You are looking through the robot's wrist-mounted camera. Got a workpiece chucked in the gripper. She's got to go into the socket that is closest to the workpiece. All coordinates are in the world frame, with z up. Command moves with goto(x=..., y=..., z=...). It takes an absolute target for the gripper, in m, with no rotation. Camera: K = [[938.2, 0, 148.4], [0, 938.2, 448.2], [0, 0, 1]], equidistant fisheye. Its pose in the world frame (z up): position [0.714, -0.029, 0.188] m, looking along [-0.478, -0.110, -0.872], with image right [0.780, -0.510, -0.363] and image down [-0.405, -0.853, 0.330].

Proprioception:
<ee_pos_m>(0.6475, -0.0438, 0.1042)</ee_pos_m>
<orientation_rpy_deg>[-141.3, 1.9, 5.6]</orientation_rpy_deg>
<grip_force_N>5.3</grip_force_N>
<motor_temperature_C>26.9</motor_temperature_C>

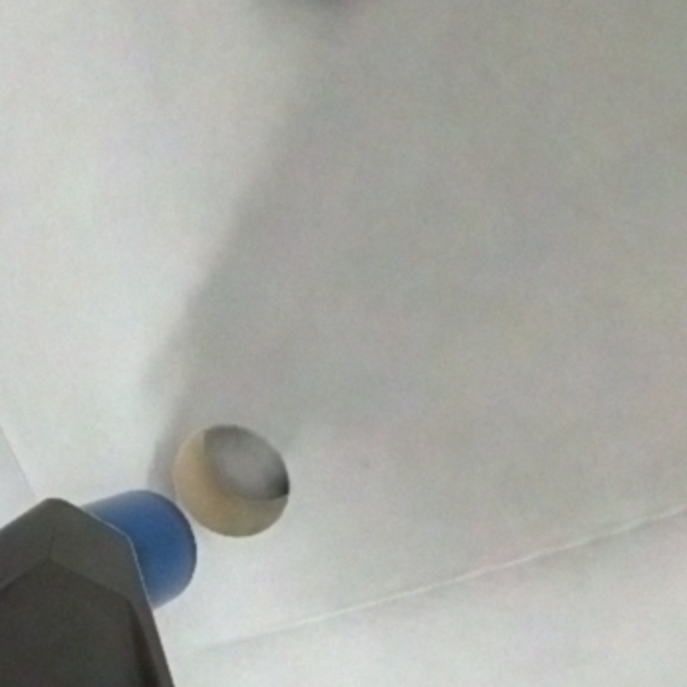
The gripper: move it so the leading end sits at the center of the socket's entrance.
goto(x=0.6576, y=-0.0432, z=0.0920)

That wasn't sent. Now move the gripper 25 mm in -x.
goto(x=0.6225, y=-0.0438, z=0.1042)
